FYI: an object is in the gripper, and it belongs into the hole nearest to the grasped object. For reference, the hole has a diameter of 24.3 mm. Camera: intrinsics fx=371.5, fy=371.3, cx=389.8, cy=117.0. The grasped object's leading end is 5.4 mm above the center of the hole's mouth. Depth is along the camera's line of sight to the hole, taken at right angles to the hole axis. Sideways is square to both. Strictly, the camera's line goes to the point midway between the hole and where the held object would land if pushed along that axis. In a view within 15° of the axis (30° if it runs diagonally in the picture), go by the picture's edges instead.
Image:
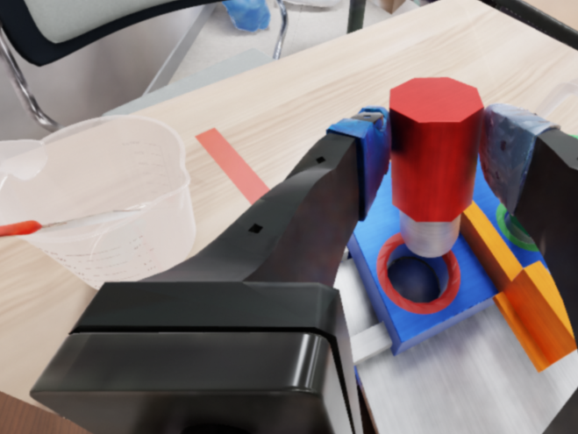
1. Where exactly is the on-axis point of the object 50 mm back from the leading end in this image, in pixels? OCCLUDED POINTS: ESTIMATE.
(433, 133)
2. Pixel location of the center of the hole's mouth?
(418, 268)
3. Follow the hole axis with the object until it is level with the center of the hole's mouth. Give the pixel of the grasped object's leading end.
(425, 243)
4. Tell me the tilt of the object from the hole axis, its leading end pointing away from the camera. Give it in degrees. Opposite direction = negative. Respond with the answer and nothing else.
-5
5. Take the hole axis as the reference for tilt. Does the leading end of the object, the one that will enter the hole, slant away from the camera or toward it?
toward
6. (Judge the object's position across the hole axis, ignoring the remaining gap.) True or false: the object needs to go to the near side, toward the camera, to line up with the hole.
True
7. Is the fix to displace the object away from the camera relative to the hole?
No
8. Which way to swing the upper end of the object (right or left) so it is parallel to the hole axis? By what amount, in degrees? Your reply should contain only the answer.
right, 14°
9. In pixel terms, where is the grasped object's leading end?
(428, 236)
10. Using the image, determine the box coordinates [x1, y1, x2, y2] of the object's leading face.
[402, 216, 455, 258]
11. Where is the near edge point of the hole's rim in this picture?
(405, 299)
